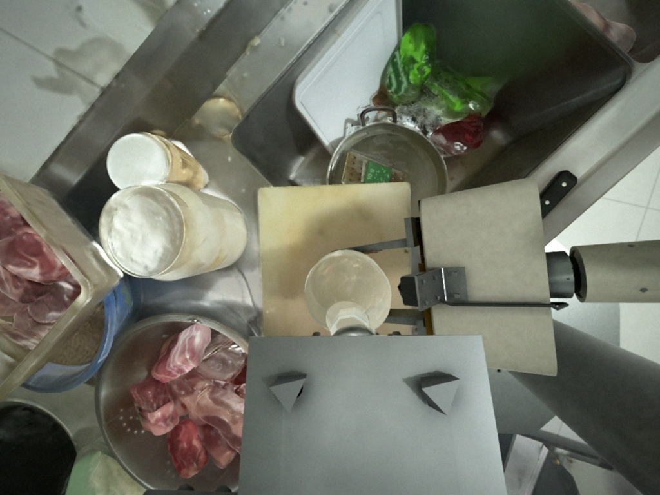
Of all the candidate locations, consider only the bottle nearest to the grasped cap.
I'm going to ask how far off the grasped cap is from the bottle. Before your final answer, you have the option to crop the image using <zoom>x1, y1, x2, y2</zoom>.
<zoom>280, 290, 400, 410</zoom>
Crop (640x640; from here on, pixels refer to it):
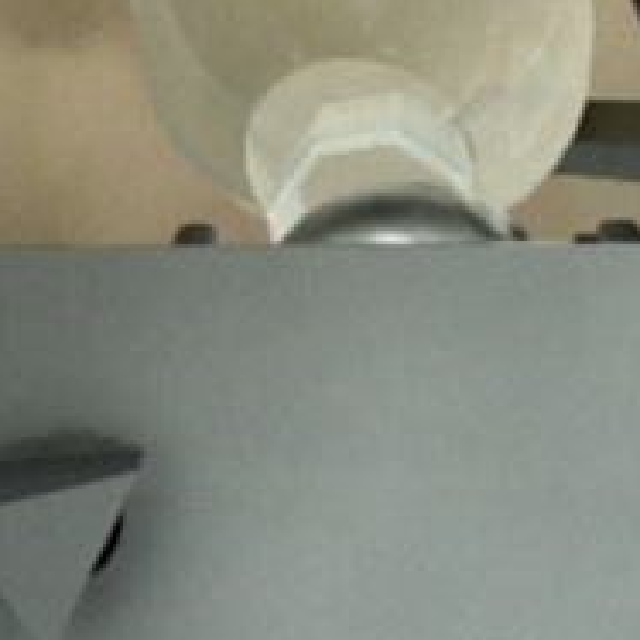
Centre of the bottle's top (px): (375, 237)
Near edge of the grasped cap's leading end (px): (419, 181)
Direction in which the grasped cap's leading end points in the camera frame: [0.08, -0.20, 0.98]
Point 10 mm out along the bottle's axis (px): (372, 271)
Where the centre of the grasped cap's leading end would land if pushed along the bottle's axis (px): (411, 236)

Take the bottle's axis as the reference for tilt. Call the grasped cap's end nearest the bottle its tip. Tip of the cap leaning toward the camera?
Yes
